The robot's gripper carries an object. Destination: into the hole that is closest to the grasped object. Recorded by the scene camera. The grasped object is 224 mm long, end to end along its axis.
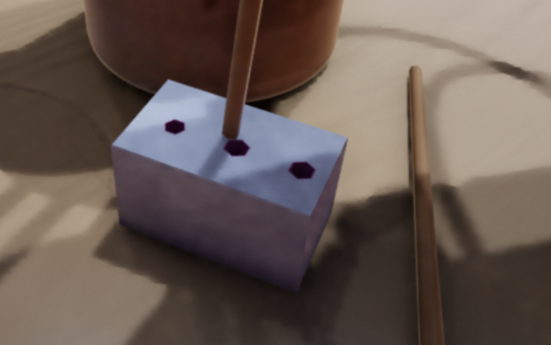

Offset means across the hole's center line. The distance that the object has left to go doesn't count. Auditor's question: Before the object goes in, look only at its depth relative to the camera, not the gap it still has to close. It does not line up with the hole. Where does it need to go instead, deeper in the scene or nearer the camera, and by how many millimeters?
Nearer the camera, 4.5 mm
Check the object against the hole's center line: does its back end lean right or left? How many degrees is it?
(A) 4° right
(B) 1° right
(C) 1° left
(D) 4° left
A
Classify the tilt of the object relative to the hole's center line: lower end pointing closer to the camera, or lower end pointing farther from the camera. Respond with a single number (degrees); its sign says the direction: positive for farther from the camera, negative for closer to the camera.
-3
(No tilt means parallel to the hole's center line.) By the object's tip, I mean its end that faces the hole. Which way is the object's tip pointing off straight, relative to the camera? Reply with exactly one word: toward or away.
toward
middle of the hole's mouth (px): (236, 147)
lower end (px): (230, 133)
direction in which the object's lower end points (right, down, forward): [-0.14, 0.76, 0.64]
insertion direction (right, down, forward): [-0.07, 0.73, 0.68]
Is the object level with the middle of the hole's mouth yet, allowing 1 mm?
yes
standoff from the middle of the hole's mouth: 0.8 mm
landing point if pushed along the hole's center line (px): (230, 135)
